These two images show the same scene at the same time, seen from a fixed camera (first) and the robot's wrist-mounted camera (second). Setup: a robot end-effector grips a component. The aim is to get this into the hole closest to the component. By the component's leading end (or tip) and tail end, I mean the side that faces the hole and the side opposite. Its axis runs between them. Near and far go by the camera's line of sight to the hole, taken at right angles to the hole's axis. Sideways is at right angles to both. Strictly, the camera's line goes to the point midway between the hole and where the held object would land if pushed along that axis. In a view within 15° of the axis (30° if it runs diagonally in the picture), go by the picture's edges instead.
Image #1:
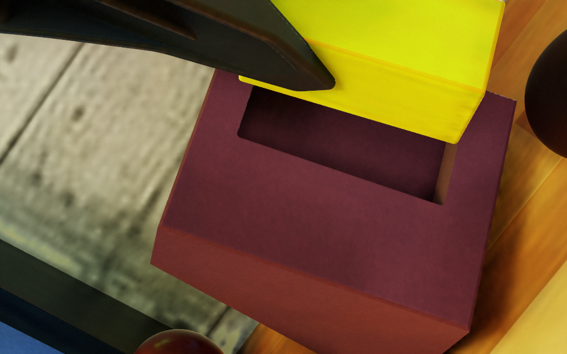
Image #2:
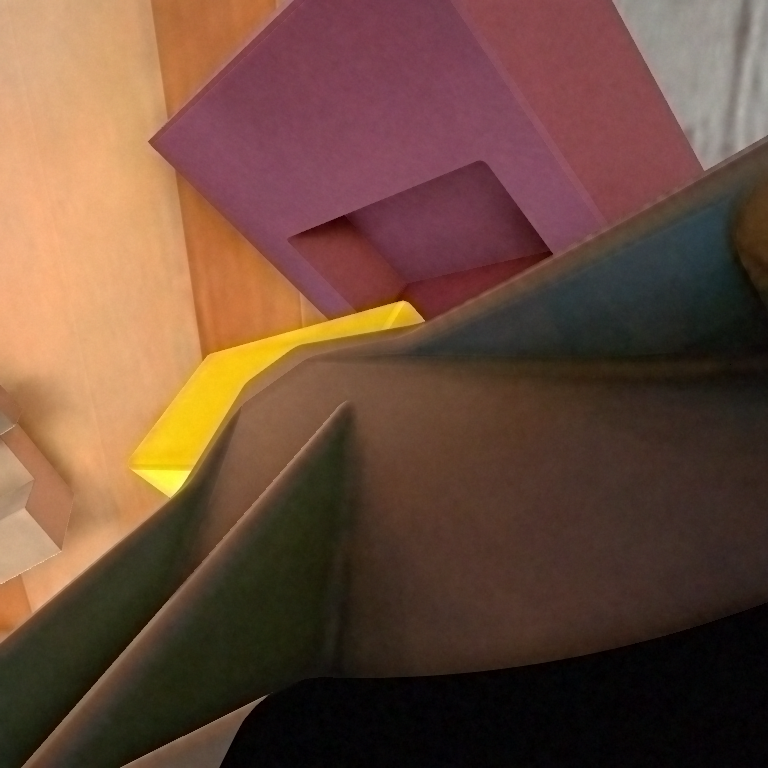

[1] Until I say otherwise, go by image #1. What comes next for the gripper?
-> Swing the component's tail end 4 degrees right and 2 degrees away from the camera, pivoting on its leading end. Shift the component 6 mm right and 4 mm away from the camera. Then push it straight in.
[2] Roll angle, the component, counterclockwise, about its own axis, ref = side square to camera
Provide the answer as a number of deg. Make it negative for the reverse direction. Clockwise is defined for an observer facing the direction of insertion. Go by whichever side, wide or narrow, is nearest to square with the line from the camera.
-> 1
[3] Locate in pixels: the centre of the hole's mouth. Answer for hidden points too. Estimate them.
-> (353, 124)
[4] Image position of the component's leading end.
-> (359, 69)
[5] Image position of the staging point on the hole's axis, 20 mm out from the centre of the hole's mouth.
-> (371, 92)
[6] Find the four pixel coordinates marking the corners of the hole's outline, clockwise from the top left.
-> (267, 44), (465, 112), (443, 206), (235, 136)
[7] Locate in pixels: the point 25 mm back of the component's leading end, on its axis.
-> (376, 18)
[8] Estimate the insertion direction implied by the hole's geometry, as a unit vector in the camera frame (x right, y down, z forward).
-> [-0.18, 0.40, 0.90]
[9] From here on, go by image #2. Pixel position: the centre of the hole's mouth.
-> (416, 265)
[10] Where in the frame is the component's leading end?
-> (343, 383)
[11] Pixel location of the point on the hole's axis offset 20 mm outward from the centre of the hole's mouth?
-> (369, 339)
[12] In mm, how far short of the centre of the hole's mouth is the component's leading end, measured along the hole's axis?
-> 33 mm
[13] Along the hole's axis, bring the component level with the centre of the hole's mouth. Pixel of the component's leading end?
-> (428, 250)
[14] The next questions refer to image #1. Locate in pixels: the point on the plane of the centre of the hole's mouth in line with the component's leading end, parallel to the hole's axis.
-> (331, 124)
